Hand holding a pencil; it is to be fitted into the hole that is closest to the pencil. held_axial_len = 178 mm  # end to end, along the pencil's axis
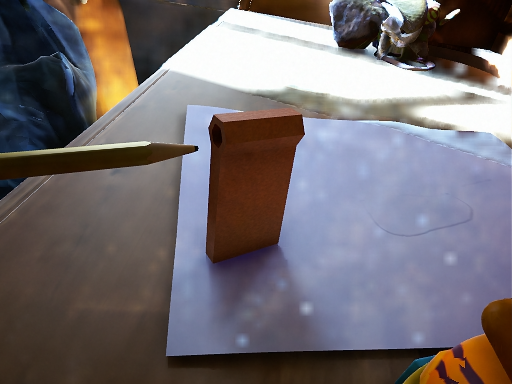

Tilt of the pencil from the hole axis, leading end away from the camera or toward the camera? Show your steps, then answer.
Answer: If it were straight, the pencil would be seen about 68° from end-on
It's seen about 78° from end-on
Its back end leans 78 - 68 = 10° away from the camera, so its leading end points toward the camera
Answer: toward
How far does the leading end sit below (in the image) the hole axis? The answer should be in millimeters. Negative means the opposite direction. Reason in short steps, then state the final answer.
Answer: Leading end at [198, 148], hole at [216, 135]
Gap along the axis ≈ 8.2 mm
Pushed straight in, it lands at [220, 145]
Its miss has a component of 9.8 px down in the image
Scale that way ≈ 2.89 px/mm
Offset = 9.8 / 2.89 = 3.4 mm
Answer: 3.4
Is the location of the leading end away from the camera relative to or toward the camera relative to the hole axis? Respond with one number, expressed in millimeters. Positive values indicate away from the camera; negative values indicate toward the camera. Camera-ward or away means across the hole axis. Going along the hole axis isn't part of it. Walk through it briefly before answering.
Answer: Leading end at [198, 148], hole at [216, 135]
Gap along the axis ≈ 8.2 mm
Pushed straight in, it lands at [220, 145]
Its miss has a component of 2.3 px toward the camera
Scale that way ≈ 1.2 px/mm
Offset = 2.3 / 1.2 = 1.9 mm
Answer: -1.9
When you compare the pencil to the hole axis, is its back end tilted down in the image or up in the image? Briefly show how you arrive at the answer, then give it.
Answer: Leading end at [198, 148]
50 mm back along its center line: [29, 164]
If it were straight, that would be at [27, 170]
The difference has a component of 5.7 px up in the image
At about 3.61 px/mm, that's 5.7 / 3.61 = 1.6 mm
Its back end leans asin(1.6 / 50) = 2° that way, so its leading end points down in the image
Answer: up
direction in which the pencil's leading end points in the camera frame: [0.93, -0.13, 0.34]
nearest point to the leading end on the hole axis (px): [195, 138]
